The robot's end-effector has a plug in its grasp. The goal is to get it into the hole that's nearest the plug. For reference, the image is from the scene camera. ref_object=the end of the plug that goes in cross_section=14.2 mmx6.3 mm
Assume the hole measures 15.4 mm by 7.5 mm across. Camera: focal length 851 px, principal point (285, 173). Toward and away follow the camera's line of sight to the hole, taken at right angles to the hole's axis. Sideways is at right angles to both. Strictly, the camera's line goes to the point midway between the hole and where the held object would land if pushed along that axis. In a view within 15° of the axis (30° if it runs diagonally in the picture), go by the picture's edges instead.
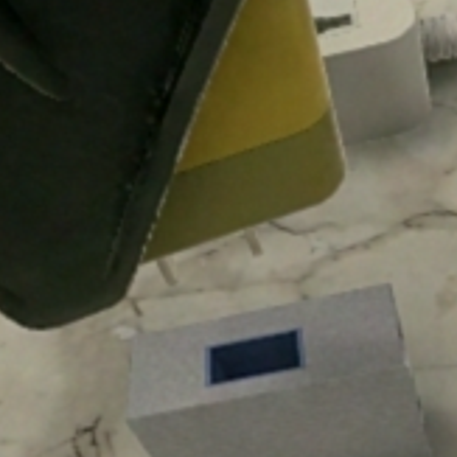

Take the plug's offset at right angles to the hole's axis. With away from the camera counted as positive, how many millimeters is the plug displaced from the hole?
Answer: -1.8 mm
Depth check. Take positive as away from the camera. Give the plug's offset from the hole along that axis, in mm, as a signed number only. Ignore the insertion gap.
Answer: -1.8
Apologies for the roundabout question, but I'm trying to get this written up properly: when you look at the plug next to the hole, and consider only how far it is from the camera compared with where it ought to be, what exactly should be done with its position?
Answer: Move it farther from the camera
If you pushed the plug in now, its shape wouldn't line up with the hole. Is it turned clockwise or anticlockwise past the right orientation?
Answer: It's turned anticlockwise past it.
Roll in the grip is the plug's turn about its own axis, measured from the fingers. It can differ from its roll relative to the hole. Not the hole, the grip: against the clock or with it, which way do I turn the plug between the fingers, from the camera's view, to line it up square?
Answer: with
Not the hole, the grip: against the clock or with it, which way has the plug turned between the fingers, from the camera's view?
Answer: against
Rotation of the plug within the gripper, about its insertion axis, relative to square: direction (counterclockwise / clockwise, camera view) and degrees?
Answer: counterclockwise, 8.7°
